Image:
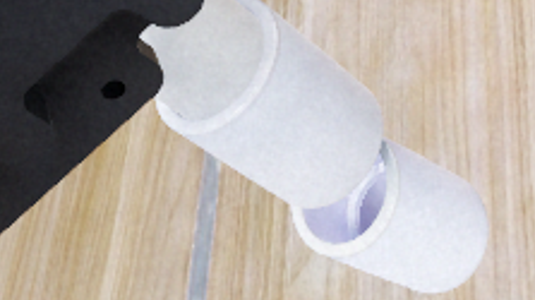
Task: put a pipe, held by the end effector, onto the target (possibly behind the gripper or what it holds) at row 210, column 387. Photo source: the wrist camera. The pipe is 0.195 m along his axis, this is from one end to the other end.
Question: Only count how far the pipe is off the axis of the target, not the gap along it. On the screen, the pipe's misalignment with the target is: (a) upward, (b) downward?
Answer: (a) upward
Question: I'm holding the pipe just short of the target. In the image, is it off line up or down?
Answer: up
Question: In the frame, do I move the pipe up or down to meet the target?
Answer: down
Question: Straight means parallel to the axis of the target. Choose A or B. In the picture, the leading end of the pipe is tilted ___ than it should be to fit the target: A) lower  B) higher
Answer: A
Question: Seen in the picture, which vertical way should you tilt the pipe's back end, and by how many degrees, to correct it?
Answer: Down, 7°
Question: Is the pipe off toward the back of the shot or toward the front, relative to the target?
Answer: Toward the front
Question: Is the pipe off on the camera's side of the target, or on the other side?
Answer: the camera's side
